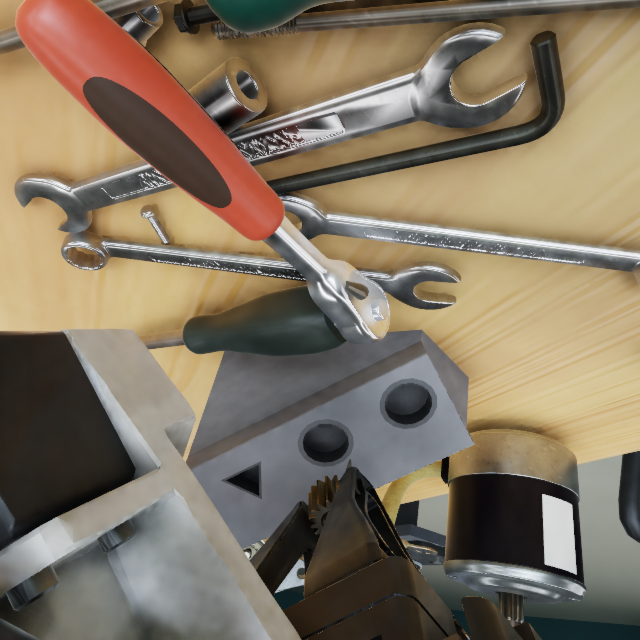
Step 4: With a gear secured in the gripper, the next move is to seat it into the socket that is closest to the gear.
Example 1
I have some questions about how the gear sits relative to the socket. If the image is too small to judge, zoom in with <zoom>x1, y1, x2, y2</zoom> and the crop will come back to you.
<zoom>220, 370, 410, 560</zoom>
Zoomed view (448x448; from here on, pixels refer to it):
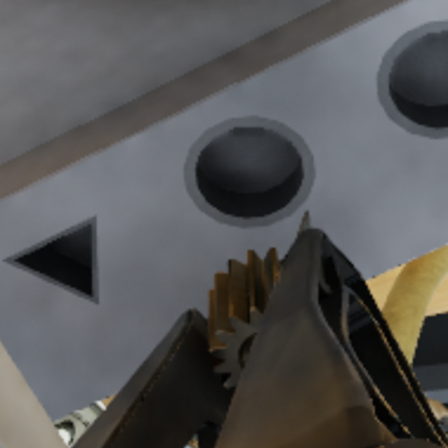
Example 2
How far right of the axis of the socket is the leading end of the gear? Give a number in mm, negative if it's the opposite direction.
1.9
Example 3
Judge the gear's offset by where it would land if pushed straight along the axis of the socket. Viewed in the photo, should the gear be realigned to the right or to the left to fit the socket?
Left
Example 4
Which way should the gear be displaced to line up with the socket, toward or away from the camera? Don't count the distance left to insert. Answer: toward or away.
away
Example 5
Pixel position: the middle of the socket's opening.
x=249, y=173
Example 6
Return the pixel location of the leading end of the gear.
x=267, y=293
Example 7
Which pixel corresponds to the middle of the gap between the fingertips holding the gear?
x=268, y=297
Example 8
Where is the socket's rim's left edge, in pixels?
x=195, y=176
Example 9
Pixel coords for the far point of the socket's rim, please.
x=252, y=218
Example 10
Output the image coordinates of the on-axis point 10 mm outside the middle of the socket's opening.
x=251, y=206
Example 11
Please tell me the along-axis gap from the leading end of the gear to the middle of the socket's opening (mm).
36.5 mm
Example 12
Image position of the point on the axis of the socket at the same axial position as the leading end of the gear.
x=256, y=308
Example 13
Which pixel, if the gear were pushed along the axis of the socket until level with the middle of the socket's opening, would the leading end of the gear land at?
x=258, y=160
